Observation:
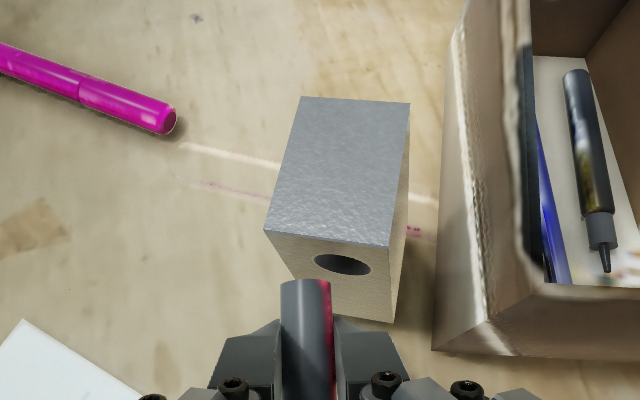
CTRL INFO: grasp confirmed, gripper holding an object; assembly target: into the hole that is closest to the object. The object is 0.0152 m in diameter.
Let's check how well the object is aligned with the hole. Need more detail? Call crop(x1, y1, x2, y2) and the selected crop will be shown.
crop(170, 150, 420, 400)
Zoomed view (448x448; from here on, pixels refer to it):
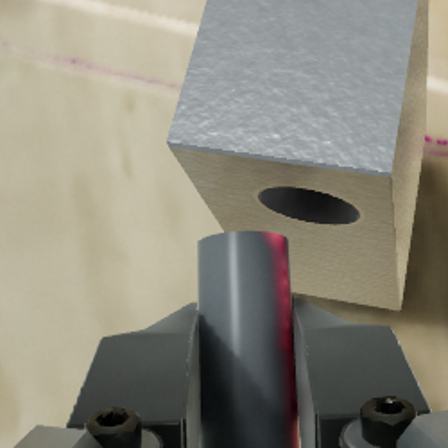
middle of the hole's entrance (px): [308, 206]
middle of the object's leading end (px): [242, 242]
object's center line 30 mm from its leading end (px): [248, 436]
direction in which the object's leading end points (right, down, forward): [-0.04, -0.91, 0.41]
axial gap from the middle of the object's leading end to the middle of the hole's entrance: 9 mm
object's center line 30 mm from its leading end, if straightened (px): [199, 431]
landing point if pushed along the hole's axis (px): [254, 190]
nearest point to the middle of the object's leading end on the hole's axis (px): [298, 258]
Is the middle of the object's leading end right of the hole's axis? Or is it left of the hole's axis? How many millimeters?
left, 10 mm
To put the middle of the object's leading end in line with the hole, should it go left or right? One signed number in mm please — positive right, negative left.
10
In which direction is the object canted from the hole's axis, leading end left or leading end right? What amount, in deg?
left, 15°
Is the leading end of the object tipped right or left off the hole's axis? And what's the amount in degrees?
left, 15°
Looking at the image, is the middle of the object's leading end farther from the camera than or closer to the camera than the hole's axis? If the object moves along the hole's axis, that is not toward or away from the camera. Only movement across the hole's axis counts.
closer
